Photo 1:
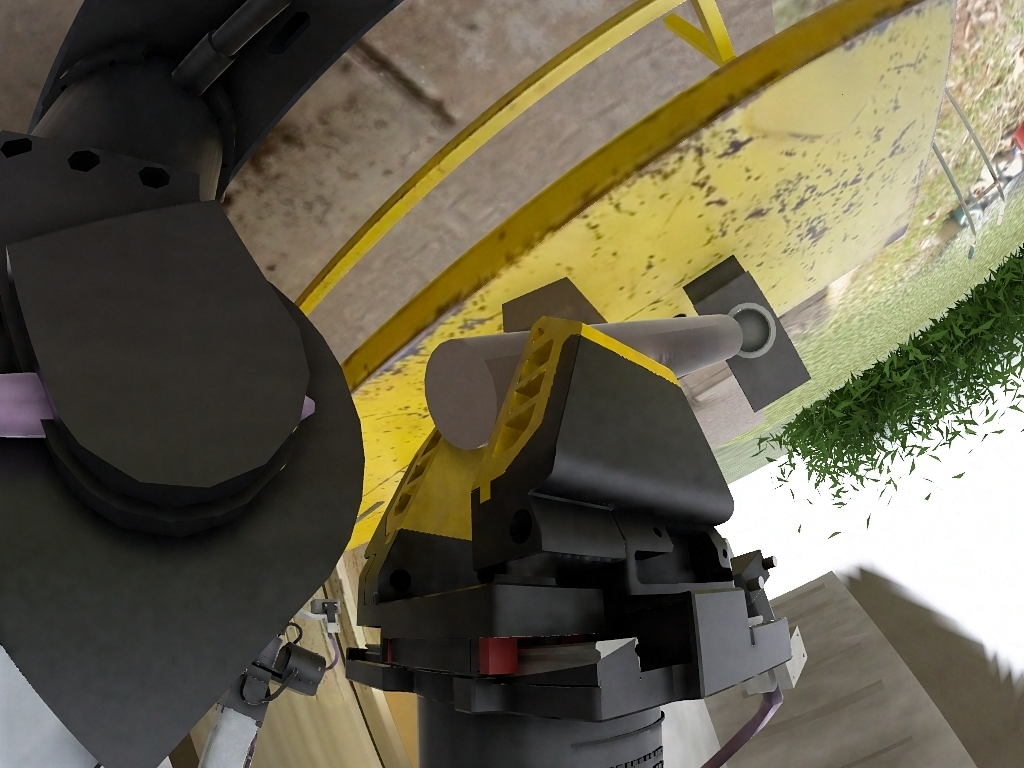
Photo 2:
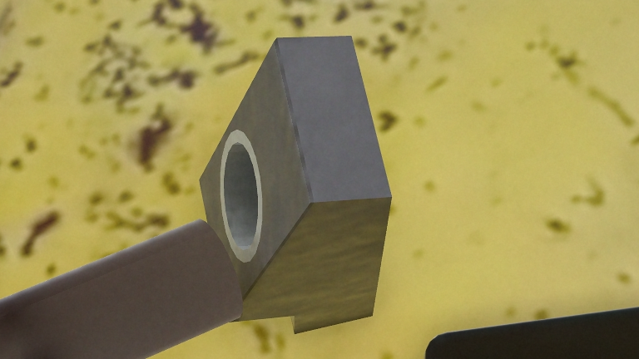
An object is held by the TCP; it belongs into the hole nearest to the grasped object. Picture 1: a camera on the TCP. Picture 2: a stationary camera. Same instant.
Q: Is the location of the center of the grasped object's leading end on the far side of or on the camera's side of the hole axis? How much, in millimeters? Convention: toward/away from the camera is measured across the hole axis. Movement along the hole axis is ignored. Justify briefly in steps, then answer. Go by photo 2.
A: Leading end at [217, 268], hole at [240, 196]
Gap along the axis ≈ 8.7 mm
Pushed straight in, it lands at [247, 266]
Its miss has a component of 1.5 px towards the camera
Scale that way ≈ 1.11 px/mm
Offset = 1.5 / 1.11 = 1.4 mm
=> Camera's side, 1.4 mm
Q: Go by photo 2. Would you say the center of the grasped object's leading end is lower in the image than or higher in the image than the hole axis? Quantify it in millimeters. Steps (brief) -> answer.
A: Leading end at [217, 268], hole at [240, 196]
Gap along the axis ≈ 8.7 mm
Pushed straight in, it lands at [247, 266]
Its miss has a component of 70.2 px down in the image
Scale that way ≈ 3.55 px/mm
Offset = 70.2 / 3.55 = 19.8 mm
=> Lower, 19.8 mm
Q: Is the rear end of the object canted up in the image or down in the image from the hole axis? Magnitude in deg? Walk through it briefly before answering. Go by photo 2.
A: Leading end at [217, 268]
50 mm back along its center line: [50, 338]
If it were straight, that would be at [38, 284]
The difference has a component of 55.5 px down in the image
At about 3.76 px/mm, that's 55.5 / 3.76 = 14.8 mm
Its rear end leans asin(14.8 / 50) = 17° that way, so its leading end points up in the image
=> Down, 17°
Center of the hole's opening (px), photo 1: [749, 330]
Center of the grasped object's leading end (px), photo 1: [722, 336]
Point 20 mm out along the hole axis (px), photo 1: [751, 330]
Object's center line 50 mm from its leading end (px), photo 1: [696, 342]
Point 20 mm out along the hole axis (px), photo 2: [171, 200]
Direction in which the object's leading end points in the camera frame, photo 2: [0.86, -0.35, 0.37]
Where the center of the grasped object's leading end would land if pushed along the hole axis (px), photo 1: [722, 336]
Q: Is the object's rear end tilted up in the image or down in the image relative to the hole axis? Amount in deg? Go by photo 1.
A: Down, 4°
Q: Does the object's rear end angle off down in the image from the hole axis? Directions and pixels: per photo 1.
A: Yes
